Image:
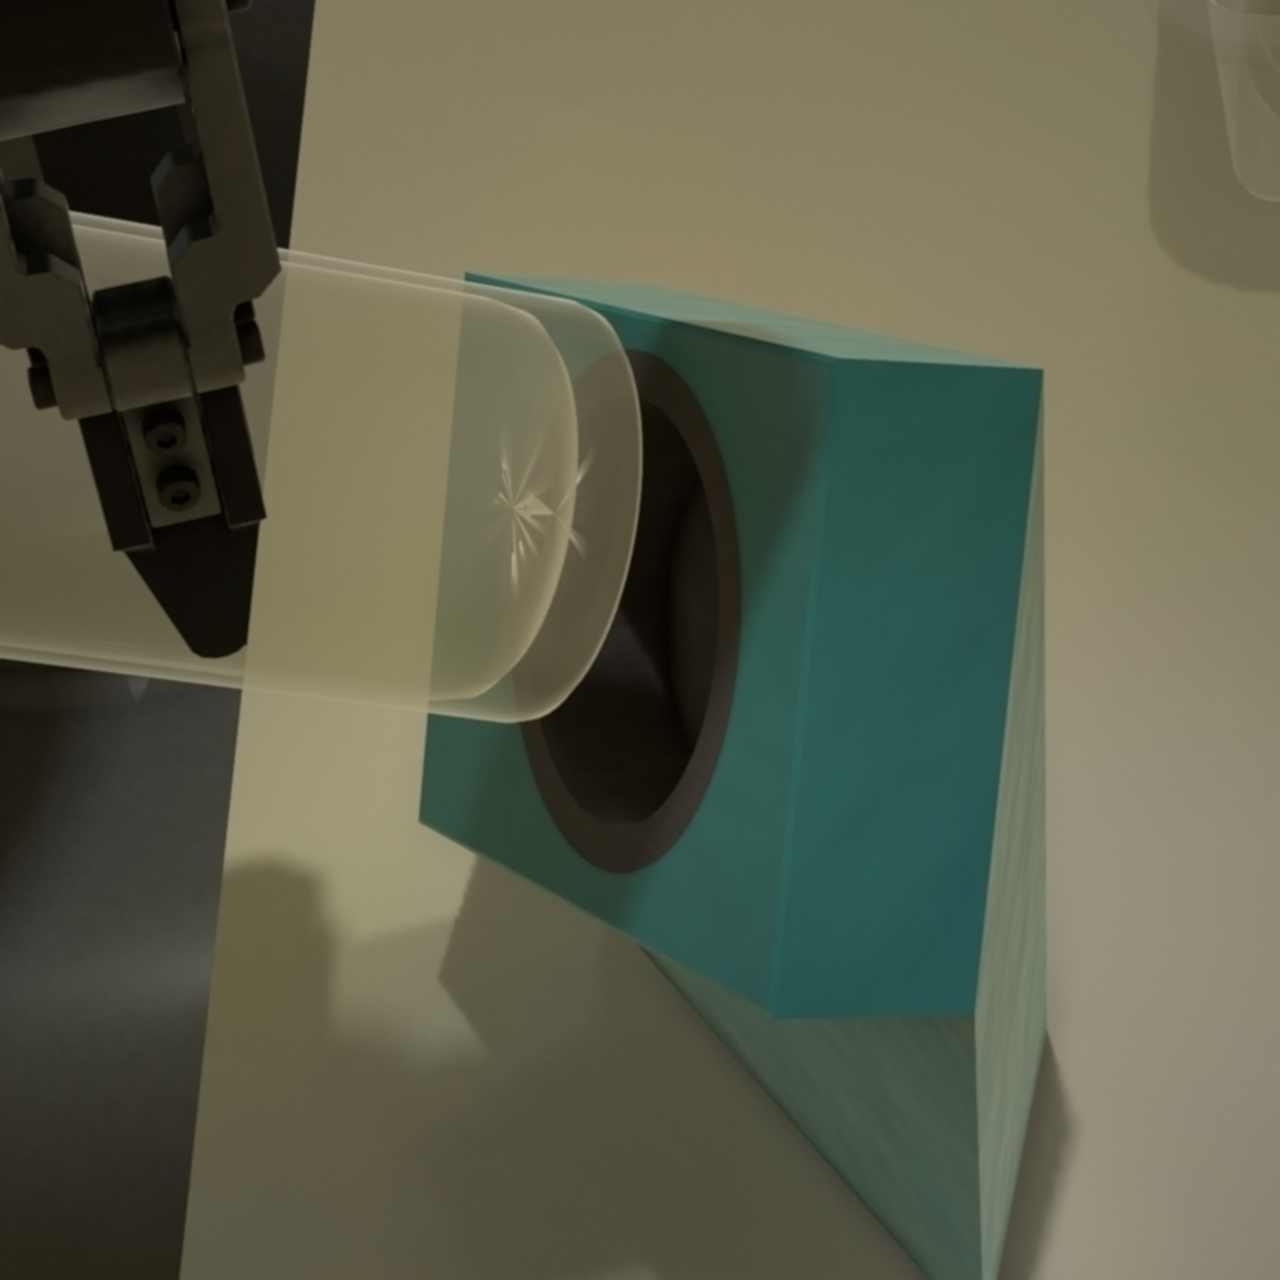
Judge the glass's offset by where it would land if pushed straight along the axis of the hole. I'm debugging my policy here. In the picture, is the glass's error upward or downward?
Upward
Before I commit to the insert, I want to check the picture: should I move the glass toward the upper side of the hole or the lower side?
Move it toward the lower side in the picture.
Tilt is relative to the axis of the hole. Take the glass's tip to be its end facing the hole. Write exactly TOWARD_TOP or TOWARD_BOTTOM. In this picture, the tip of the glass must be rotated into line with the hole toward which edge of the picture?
TOWARD_TOP
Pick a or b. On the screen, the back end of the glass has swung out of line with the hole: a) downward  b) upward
b
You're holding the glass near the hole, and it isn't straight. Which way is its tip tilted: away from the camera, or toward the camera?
toward
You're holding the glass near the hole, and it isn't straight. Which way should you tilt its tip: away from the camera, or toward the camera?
away
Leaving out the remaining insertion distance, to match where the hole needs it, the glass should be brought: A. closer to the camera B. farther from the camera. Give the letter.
A
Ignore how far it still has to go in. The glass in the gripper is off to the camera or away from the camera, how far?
Away from the camera, 6.3 mm.
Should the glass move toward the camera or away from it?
toward
